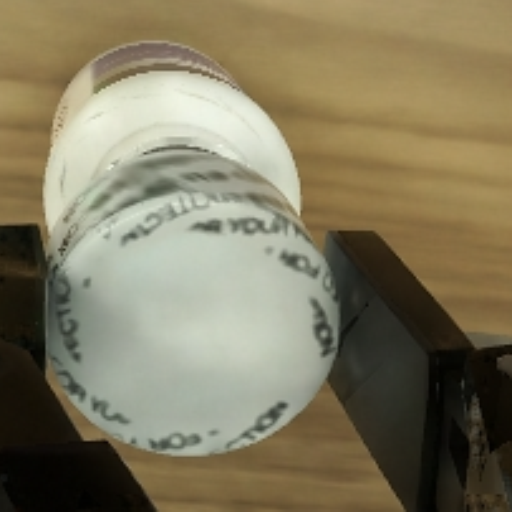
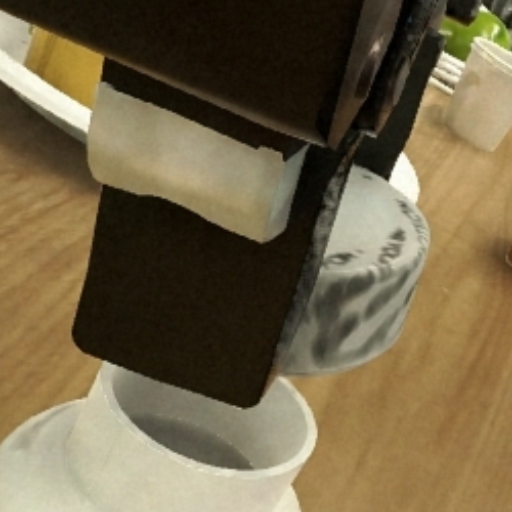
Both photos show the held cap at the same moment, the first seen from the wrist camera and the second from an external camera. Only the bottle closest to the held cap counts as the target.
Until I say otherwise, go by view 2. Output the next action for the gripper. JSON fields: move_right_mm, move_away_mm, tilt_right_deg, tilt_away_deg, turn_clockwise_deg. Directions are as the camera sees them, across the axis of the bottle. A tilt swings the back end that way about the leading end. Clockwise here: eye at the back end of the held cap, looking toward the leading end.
{"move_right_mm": 0.8, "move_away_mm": -2.2, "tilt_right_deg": 13, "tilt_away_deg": 4, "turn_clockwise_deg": 0}
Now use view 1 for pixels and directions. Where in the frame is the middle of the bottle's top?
(180,231)
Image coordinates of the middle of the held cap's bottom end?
(175,268)
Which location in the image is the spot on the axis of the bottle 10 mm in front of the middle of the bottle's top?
(186,248)
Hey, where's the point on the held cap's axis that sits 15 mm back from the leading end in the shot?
(192,324)
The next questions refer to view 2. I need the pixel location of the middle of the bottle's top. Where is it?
(215,400)
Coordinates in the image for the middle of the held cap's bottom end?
(264,299)
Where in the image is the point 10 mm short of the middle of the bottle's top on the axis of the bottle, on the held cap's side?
(245,347)
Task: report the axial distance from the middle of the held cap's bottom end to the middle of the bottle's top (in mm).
16.9 mm
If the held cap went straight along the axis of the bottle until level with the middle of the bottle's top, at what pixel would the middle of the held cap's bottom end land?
(214,390)
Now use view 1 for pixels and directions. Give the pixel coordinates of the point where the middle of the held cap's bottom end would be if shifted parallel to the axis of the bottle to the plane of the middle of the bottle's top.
(167,237)
